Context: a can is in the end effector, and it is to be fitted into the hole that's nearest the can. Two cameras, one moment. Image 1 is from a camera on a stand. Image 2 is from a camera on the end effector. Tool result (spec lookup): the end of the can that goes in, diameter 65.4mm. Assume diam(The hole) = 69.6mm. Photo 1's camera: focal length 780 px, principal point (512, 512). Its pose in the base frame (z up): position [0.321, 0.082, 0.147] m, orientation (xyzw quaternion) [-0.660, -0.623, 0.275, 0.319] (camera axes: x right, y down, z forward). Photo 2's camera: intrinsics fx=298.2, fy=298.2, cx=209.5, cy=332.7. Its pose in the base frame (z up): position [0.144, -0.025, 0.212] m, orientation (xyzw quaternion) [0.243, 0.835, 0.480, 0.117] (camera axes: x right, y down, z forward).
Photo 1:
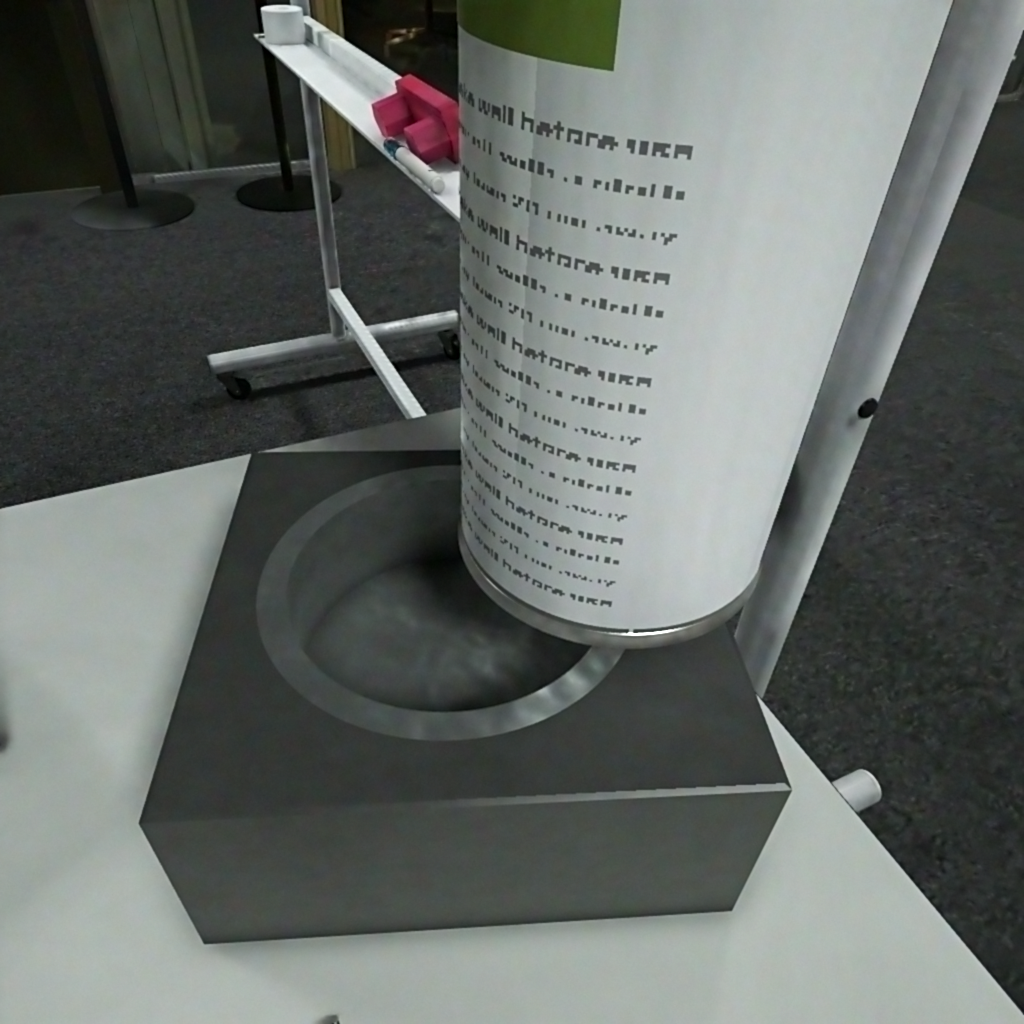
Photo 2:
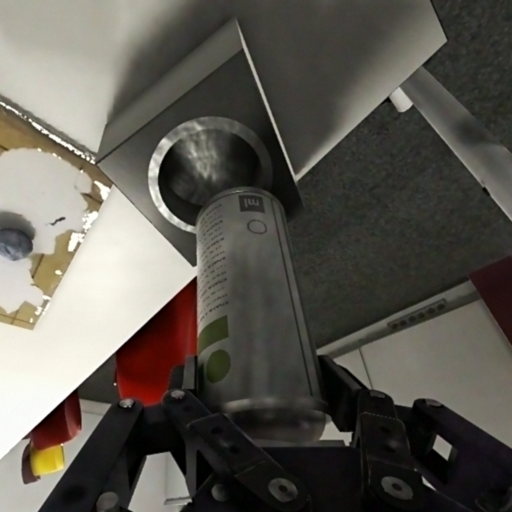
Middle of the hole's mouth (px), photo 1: (450, 577)
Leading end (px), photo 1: (608, 530)
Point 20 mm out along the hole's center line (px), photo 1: (448, 507)
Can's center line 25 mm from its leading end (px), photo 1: (623, 437)
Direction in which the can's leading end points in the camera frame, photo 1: [-0.04, 0.75, 0.66]
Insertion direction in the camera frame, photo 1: [-0.03, 0.76, 0.65]
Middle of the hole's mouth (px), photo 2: (210, 186)
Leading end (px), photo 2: (240, 228)
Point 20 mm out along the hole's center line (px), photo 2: (211, 205)
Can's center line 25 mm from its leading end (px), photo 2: (243, 252)
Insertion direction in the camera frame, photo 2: [-0.04, -0.86, 0.51]
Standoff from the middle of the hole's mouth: 9.1 mm
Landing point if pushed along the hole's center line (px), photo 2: (239, 219)
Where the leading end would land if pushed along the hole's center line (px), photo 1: (603, 561)
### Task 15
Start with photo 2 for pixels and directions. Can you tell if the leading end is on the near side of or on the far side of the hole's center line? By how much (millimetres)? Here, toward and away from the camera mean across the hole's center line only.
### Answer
30.2 mm to the far side
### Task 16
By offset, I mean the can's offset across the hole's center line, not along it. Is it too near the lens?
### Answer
No
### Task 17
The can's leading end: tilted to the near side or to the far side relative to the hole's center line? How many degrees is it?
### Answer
0.3° to the near side
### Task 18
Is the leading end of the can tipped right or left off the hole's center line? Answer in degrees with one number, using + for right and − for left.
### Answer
0.7
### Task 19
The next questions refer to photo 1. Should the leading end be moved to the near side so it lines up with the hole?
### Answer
Yes
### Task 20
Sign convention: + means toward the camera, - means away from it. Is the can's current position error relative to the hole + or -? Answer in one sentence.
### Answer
The error is -.
